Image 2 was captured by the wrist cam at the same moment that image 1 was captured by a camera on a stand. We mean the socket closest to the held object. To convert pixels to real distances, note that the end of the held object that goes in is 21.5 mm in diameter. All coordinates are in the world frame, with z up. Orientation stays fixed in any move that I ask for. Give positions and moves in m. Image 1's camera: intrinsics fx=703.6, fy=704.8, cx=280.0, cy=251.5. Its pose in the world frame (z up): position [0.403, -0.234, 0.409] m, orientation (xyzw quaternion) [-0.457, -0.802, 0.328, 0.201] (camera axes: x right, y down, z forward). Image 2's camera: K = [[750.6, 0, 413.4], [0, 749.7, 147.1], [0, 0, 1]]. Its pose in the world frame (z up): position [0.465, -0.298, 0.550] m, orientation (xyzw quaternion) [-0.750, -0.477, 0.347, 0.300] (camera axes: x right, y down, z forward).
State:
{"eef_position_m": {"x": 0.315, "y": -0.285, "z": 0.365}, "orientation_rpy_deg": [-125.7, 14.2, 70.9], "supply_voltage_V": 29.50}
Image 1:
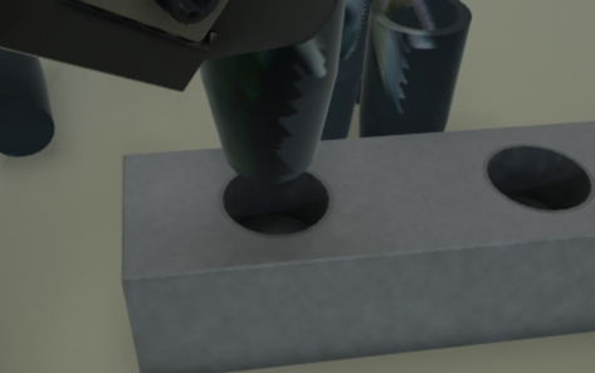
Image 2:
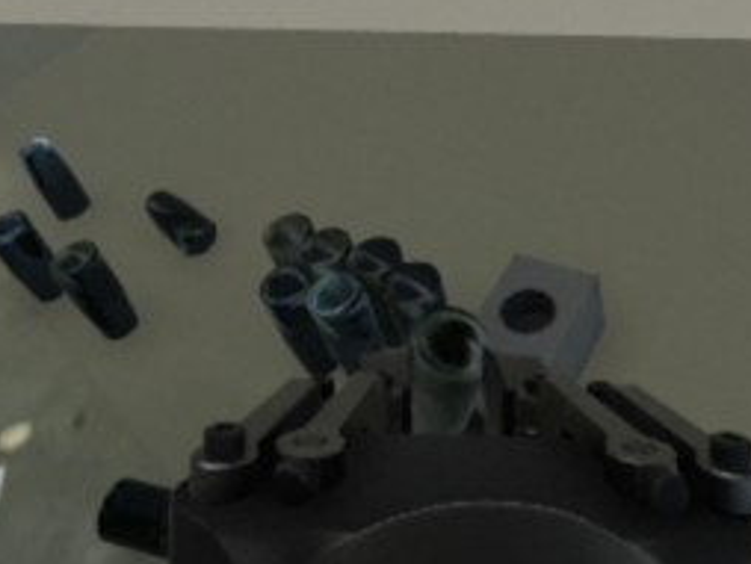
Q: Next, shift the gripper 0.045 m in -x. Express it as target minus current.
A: {"x": -0.045, "y": 0.000, "z": 0.000}
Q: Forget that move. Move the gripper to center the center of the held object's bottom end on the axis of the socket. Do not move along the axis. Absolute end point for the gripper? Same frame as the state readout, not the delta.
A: {"x": 0.315, "y": -0.283, "z": 0.365}
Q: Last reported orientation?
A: [-125.7, 14.2, 70.9]
